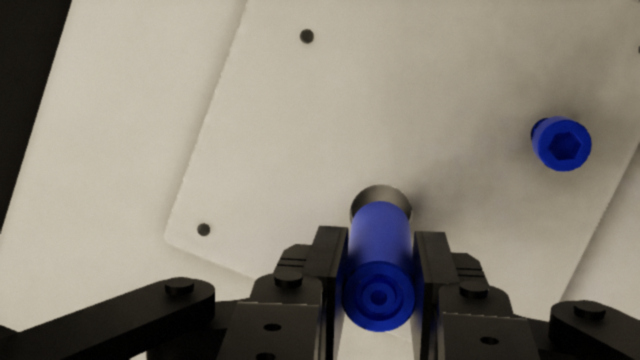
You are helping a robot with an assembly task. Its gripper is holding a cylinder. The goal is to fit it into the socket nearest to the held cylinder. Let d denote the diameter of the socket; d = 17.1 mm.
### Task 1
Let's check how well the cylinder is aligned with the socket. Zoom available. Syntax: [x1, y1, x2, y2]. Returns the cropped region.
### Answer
[300, 130, 460, 290]
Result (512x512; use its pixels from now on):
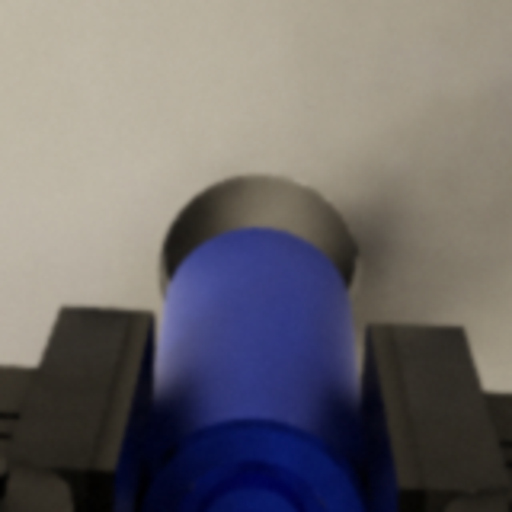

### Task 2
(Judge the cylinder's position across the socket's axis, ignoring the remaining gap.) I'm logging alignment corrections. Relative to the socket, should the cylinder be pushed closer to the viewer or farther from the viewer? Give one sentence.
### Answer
It should be pushed closer to the viewer.

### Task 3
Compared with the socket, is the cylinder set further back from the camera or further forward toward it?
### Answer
Further back

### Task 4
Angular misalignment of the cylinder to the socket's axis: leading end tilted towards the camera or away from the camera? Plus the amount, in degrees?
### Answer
1° towards
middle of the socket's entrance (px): [260, 272]
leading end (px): [257, 316]
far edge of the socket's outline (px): [257, 368]
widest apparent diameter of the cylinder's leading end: 189 px
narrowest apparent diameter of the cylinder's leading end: 179 px
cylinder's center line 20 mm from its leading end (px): [255, 392]
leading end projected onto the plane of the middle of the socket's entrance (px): [257, 305]
